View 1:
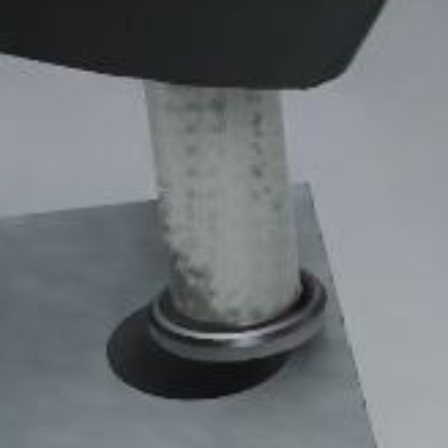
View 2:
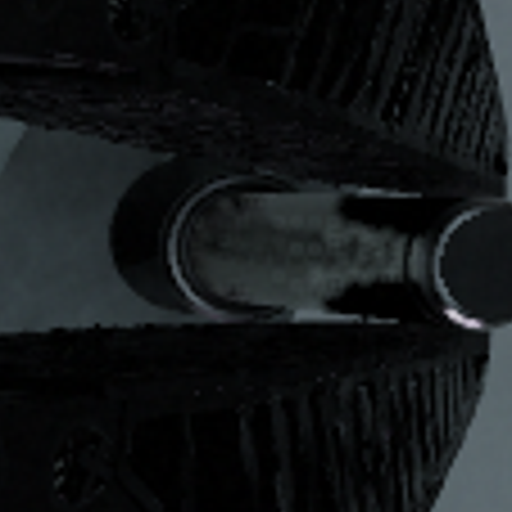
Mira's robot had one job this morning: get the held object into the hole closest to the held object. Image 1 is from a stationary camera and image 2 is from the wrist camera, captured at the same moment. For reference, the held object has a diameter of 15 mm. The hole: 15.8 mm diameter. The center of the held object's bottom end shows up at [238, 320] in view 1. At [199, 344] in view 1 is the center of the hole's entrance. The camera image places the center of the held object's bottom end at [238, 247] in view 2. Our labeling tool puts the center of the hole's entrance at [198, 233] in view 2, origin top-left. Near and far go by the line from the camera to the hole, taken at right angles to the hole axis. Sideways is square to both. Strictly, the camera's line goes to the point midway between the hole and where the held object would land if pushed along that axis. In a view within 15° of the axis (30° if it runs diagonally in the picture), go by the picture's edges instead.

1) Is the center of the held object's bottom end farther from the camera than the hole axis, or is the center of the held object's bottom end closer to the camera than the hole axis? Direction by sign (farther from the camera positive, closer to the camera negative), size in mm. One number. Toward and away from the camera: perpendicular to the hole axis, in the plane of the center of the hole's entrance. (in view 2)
3.5
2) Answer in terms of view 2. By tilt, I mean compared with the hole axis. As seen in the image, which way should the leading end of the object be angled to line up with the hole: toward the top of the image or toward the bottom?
top
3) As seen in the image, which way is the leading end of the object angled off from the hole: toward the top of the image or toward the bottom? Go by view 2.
bottom
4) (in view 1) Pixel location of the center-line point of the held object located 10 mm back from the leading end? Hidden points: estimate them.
[226, 212]
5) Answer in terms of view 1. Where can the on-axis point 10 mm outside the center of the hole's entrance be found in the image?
[190, 244]
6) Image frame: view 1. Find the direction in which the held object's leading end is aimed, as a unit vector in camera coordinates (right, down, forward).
[0.14, 0.86, 0.50]
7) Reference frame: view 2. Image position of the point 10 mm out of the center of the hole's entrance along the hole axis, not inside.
[230, 247]
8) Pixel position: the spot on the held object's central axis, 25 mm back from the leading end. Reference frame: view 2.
[335, 253]
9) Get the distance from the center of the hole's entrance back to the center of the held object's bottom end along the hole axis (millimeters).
1.8
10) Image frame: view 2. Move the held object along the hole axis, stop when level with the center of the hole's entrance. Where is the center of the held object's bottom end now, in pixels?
[232, 244]
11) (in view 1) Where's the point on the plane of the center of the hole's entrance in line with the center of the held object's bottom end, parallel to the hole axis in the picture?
[240, 337]
